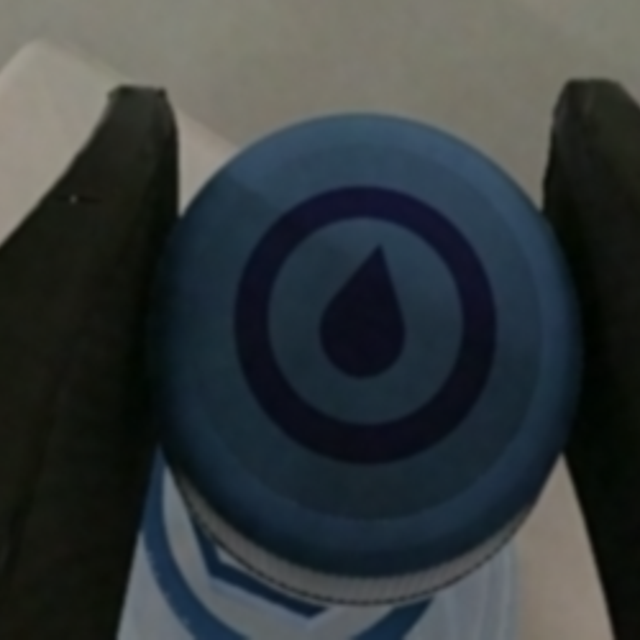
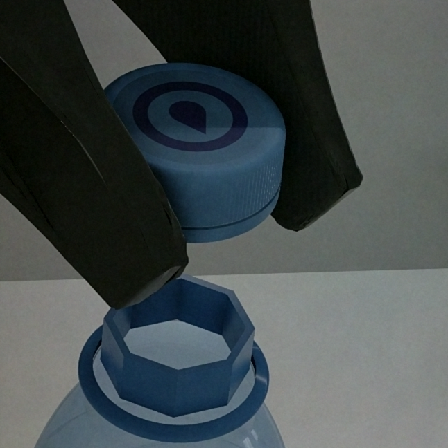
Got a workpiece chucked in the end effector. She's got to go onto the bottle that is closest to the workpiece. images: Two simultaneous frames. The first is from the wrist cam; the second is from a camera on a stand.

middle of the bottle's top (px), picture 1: (304, 459)
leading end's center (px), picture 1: (358, 366)
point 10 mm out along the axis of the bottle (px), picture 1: (308, 435)
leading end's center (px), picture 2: (182, 181)
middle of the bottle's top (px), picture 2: (179, 322)
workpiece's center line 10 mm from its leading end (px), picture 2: (188, 132)
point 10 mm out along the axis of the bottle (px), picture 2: (184, 279)
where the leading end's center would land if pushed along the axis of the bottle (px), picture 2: (166, 329)
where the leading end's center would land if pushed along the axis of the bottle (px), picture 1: (334, 460)
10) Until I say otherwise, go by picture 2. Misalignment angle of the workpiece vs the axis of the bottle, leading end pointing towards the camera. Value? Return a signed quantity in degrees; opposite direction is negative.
2
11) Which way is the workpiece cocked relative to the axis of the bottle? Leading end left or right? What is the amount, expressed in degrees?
left, 1°
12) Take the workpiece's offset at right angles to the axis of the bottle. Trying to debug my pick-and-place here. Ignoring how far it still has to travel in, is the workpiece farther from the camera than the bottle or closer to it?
Closer
